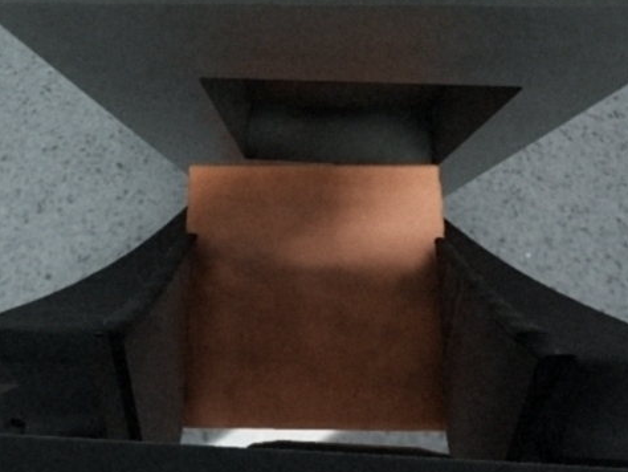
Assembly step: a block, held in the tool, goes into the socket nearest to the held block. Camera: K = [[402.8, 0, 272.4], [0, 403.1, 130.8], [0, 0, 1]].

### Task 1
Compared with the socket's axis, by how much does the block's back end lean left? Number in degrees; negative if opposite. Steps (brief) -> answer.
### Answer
Leading end at (306, 177)
50 mm back along its center line: (309, 348)
If it were straight, that would be at (297, 352)
The difference has a component of 11.2 px right
At about 3.51 px/mm, that's 11.2 / 3.51 = 3.2 mm
Its back end leans asin(3.2 / 50) = 4° that way, so its leading end points left
=> -4
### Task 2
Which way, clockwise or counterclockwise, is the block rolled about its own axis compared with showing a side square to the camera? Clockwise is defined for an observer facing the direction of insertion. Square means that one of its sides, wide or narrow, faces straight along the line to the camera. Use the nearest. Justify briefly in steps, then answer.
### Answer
Across its leading end, its midline runs from (209, 177) to (404, 177)
Square to the camera, that would run from (211, 178) to (406, 177)
So it's rolled about 3° clockwise
=> Clockwise
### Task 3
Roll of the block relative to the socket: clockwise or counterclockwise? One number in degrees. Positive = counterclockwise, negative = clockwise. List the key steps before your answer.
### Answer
Across its leading end, its midline runs from (209, 177) to (404, 177)
Matched to the socket, that would run from (211, 178) to (406, 176)
So it's rolled about 4° clockwise
=> -4
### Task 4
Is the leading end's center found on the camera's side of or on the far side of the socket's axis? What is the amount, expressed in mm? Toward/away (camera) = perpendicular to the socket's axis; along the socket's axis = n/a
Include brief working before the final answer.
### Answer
Leading end at (306, 177), socket at (343, 133)
Gap along the axis ≈ 7.8 mm
Pushed straight in, it lands at (307, 154)
Its miss has a component of 22.0 px away from the camera
Scale that way ≈ 1.03 px/mm
Offset = 22.0 / 1.03 = 21.4 mm
=> Far side, 21.4 mm
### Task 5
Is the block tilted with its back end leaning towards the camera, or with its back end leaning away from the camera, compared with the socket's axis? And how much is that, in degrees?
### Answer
Away, 7°
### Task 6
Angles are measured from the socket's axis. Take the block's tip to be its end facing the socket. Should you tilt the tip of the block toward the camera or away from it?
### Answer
away
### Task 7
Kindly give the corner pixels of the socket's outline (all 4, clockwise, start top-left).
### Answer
(197, 77), (525, 86), (434, 169), (244, 159)
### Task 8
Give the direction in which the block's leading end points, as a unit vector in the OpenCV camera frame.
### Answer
[0.00, -0.97, 0.22]
